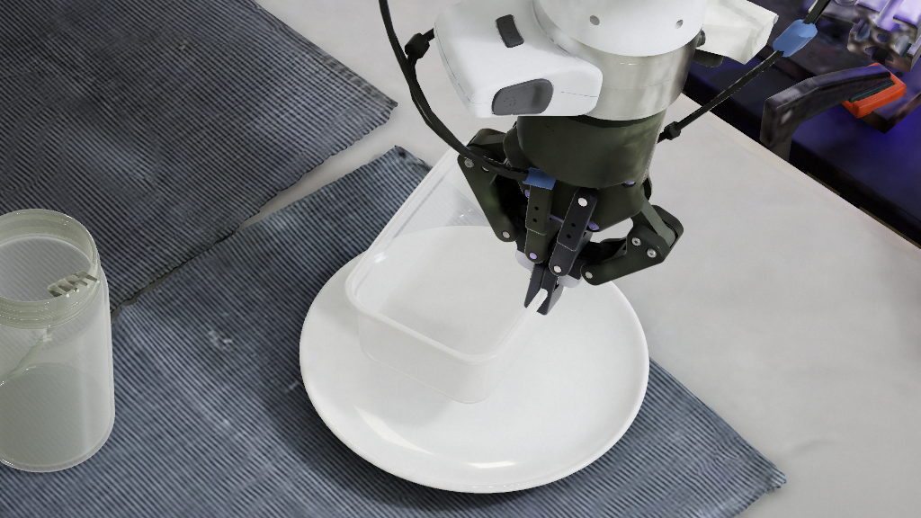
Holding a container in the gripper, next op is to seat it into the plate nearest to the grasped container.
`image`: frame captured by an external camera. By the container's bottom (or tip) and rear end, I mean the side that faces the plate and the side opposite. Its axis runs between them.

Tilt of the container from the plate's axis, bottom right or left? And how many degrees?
0°
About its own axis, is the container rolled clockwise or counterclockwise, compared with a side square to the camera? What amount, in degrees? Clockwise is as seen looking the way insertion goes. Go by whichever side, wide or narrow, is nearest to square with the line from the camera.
Clockwise, 24°
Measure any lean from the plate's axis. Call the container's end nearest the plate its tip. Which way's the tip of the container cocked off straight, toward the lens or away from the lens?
Toward
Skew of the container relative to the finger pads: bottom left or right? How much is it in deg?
Right, 6°
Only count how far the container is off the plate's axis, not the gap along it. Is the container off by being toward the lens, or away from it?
Away from the lens, 27.4 mm.
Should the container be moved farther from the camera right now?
No
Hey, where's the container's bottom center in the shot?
[471, 309]
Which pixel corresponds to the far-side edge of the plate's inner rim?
[484, 233]
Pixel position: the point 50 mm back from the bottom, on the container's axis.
[476, 247]
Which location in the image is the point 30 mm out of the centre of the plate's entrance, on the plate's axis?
[477, 319]
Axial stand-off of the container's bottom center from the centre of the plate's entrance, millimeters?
7.9 mm
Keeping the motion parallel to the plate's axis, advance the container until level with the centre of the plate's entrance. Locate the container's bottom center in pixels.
[470, 318]
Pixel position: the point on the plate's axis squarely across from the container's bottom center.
[475, 345]
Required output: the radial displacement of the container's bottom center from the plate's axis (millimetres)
27.7 mm
